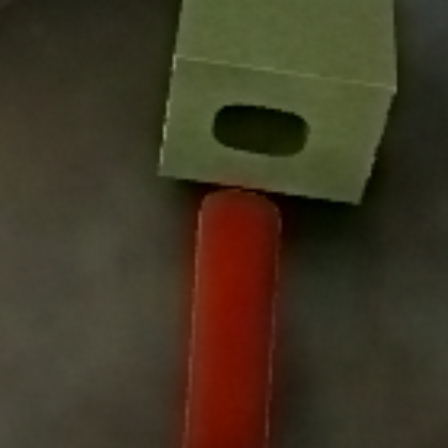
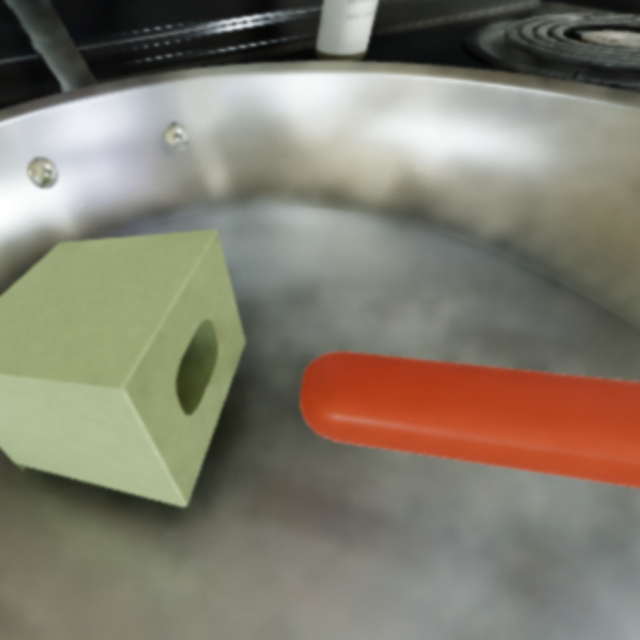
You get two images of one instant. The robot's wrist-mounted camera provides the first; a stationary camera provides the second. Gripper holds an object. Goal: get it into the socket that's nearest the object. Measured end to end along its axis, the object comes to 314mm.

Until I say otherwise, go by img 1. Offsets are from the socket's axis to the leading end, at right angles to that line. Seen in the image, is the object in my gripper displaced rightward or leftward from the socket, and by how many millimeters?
Leftward, 3.1 mm
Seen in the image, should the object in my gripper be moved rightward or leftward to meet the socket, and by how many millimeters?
Rightward, 3.1 mm
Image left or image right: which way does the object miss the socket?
Image left
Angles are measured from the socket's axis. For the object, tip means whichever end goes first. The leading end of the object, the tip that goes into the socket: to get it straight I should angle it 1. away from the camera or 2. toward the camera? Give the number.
1
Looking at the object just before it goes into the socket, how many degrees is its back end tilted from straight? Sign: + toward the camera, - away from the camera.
-4.4°
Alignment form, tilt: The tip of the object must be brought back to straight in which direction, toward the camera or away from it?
The tip must be brought back 4.4° away from the camera.
